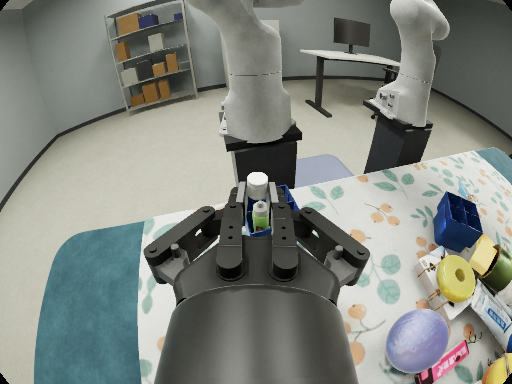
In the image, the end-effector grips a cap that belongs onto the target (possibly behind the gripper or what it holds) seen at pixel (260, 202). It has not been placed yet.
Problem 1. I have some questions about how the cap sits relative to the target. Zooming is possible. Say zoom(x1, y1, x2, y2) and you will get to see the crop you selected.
zoom(210, 130, 310, 230)
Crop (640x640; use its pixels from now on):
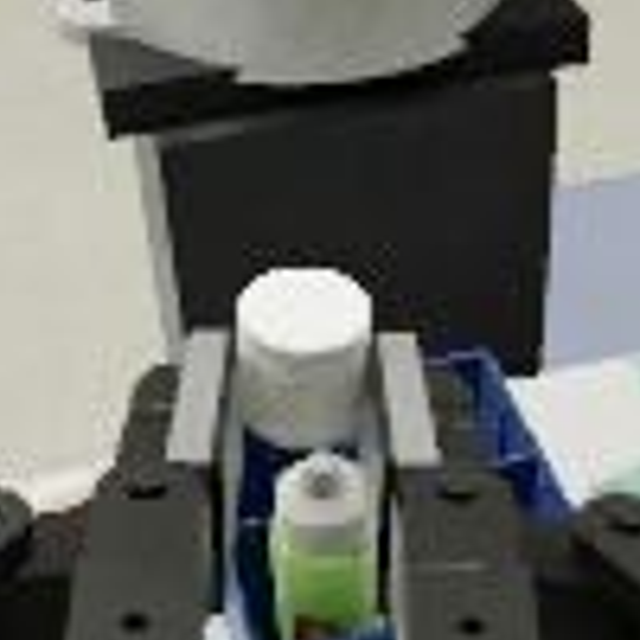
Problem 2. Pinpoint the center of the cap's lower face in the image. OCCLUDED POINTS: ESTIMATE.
(302, 406)
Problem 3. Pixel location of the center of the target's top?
(321, 461)
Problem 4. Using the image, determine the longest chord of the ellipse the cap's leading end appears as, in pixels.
126
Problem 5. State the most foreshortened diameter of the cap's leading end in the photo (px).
87
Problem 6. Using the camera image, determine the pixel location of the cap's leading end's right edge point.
(365, 404)
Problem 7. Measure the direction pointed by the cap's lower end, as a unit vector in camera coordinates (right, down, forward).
[-0.01, 0.73, 0.69]
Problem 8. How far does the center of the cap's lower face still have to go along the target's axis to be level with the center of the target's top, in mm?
16.0 mm
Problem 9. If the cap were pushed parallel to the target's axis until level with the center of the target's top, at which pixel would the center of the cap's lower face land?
(308, 485)
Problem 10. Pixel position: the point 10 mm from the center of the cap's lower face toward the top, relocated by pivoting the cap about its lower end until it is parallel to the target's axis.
(298, 351)
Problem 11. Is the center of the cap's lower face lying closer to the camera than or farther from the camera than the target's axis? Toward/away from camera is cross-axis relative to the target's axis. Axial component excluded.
Closer
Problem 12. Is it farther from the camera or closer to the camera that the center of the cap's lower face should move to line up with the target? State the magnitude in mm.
4.8 mm farther
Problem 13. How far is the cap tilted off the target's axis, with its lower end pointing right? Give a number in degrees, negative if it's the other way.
-4.0
